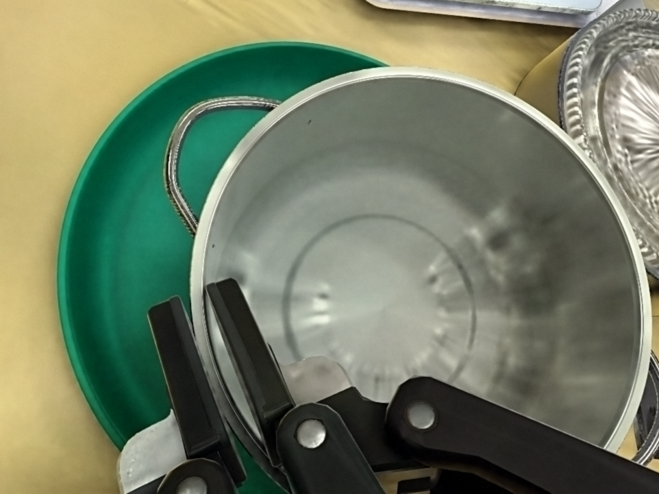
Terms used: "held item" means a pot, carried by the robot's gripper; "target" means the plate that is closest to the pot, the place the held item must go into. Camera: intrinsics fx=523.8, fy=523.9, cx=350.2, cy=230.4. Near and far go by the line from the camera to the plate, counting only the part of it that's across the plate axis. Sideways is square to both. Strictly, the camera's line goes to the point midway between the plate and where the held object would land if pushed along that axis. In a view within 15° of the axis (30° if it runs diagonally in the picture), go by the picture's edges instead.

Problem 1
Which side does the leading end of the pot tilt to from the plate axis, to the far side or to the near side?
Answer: Far side

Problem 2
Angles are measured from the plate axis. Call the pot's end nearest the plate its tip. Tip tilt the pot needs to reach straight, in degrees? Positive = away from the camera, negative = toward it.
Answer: -9°

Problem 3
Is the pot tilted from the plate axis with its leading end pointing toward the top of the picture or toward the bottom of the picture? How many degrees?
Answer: Down, 4°

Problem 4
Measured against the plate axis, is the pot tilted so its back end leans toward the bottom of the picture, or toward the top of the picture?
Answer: Up

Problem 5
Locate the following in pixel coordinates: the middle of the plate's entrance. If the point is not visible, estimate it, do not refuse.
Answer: [342, 260]

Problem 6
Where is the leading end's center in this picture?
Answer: [382, 308]

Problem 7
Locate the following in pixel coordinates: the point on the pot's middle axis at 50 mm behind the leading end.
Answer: [433, 280]

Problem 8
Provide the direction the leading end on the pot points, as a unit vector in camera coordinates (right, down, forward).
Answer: [-0.21, 0.29, 0.94]

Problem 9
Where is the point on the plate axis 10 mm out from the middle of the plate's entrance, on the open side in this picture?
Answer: [352, 254]

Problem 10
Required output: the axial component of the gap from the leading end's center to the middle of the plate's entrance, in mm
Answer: 9.7 mm

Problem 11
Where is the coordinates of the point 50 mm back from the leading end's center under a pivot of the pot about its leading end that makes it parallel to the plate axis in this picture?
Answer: [462, 280]

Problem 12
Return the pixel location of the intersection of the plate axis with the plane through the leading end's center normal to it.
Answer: [352, 254]

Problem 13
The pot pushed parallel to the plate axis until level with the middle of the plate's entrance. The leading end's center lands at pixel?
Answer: [371, 312]
